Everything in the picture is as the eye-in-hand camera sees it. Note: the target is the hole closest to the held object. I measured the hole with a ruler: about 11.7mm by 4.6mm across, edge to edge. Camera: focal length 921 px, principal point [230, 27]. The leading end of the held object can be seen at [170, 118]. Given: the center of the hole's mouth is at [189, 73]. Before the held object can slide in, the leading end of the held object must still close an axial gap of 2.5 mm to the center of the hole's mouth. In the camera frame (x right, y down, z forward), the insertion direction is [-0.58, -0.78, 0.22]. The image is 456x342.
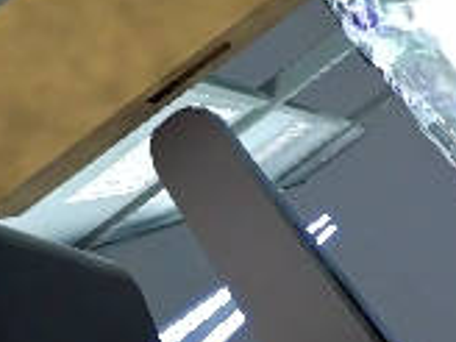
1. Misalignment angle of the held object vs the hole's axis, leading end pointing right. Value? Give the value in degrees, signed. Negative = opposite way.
0

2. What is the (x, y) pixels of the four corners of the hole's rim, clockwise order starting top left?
[145, 101], [227, 40], [232, 46], [154, 104]

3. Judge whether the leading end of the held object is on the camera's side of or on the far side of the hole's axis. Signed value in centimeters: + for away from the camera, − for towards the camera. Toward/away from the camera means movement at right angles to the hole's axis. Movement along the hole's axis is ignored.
0.27

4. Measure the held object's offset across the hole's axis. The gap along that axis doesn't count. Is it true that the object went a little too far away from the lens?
Yes

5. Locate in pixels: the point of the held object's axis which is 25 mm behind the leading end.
[296, 297]

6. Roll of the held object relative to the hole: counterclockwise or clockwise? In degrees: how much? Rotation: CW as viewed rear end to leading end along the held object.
counterclockwise, 20°

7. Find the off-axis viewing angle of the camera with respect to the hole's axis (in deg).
78°

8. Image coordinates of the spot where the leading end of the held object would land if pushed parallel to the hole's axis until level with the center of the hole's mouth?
[158, 101]

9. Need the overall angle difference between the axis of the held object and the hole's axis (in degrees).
1°
